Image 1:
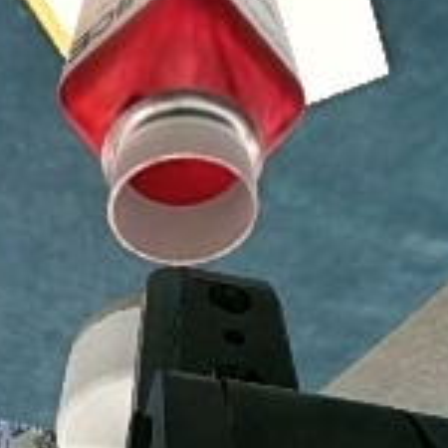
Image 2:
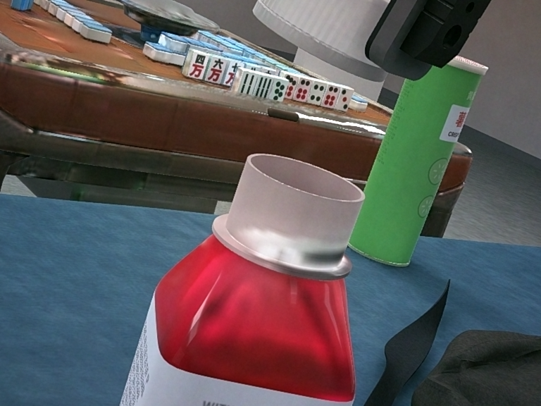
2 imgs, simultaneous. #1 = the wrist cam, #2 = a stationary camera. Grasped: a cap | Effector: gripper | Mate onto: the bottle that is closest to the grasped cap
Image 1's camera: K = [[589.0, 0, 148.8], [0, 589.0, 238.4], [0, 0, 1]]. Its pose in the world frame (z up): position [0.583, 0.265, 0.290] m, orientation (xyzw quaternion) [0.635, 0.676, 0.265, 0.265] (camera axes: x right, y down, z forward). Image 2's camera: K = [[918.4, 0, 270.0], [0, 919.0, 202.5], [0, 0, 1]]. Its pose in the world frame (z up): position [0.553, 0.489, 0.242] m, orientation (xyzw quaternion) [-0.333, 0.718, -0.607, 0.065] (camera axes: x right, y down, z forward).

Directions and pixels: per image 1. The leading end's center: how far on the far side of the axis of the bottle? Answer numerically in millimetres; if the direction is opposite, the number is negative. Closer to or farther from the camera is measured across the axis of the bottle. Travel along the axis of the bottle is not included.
+10.5
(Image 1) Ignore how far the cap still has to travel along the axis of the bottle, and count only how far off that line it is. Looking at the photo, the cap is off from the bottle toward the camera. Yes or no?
No
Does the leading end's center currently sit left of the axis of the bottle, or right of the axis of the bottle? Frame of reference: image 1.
left
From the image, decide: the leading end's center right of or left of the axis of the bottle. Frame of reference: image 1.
left
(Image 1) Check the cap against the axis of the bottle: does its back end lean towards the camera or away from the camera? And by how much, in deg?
10° towards
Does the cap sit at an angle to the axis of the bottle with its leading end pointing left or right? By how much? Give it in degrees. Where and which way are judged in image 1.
1° right
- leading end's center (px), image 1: (172, 365)
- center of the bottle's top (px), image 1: (182, 214)
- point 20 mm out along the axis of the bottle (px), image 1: (184, 279)
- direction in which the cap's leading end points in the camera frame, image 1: [0.04, -0.56, 0.83]
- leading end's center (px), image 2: (318, 45)
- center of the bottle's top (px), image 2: (306, 176)
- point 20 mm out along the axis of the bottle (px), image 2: (330, 107)
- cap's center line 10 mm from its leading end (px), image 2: (336, 12)
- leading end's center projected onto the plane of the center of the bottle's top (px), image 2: (279, 161)
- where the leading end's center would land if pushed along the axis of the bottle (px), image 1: (171, 247)
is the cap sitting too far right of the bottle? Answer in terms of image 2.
no
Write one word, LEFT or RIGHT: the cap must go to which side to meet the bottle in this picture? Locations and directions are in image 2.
RIGHT
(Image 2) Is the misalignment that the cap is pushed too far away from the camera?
Yes
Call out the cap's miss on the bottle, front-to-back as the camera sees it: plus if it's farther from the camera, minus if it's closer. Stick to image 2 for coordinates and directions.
+6.9 mm
